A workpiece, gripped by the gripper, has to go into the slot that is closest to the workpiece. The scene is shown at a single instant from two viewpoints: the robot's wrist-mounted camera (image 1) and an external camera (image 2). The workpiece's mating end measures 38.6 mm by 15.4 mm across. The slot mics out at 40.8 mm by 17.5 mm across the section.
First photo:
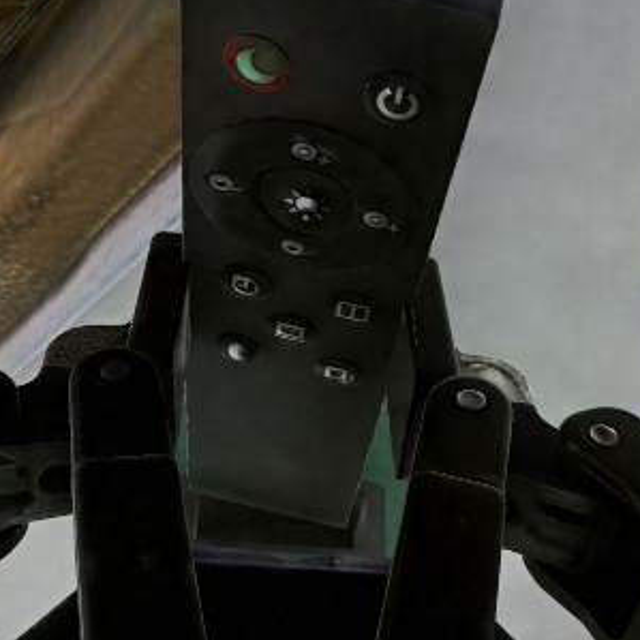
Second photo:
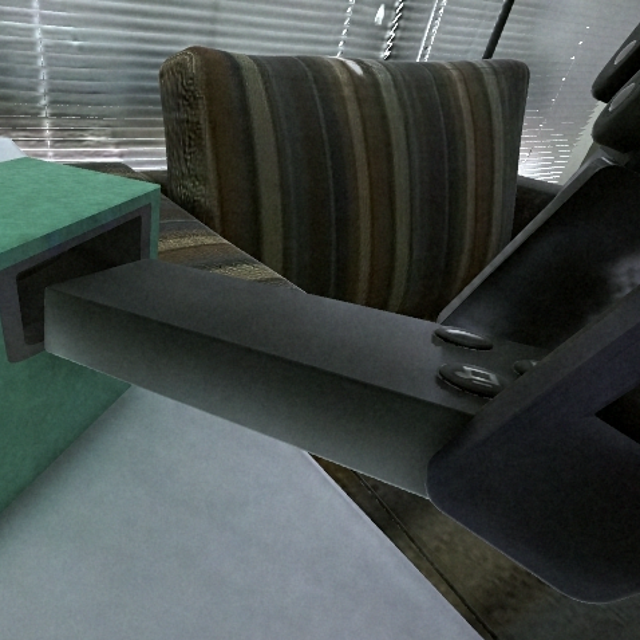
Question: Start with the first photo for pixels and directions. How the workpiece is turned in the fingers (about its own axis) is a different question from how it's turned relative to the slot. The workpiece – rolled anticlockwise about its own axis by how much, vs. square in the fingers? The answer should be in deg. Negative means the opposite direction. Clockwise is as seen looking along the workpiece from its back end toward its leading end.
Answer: -11

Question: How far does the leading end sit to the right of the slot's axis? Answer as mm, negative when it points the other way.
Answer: -2.9

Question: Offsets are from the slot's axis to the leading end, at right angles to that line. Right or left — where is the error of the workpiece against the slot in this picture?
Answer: Left
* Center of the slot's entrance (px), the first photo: (282, 510)
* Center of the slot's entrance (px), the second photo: (90, 277)
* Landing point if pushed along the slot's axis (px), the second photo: (97, 299)

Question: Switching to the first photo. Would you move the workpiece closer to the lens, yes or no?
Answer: Yes

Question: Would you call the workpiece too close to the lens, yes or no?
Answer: No
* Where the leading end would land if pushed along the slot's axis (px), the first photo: (274, 484)

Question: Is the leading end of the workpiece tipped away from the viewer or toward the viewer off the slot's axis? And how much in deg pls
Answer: 3 degrees away
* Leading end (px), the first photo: (274, 482)
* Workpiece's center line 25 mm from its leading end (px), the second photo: (198, 330)

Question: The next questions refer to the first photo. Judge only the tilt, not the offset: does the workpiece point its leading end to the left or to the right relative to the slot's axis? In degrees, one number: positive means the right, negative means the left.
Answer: 0

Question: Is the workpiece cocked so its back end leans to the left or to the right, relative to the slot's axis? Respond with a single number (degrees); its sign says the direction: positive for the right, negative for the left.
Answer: 0
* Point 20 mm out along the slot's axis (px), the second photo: (169, 303)
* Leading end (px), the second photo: (101, 301)
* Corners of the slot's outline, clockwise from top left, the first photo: (199, 472), (366, 483), (367, 550), (192, 539)
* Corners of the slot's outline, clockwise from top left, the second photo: (15, 274), (141, 214), (139, 278), (26, 355)
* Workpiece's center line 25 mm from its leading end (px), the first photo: (281, 434)
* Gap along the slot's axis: 1.0 mm

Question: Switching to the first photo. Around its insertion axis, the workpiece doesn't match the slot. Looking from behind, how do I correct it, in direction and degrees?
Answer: Counter-clockwise by 11°
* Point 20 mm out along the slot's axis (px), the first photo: (289, 470)

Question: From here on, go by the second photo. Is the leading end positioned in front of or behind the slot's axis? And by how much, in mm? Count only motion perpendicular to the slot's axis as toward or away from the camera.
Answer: 5.7 mm behind

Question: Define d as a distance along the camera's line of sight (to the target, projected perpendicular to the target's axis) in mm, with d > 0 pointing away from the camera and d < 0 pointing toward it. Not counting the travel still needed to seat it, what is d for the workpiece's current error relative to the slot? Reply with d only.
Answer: 5.7
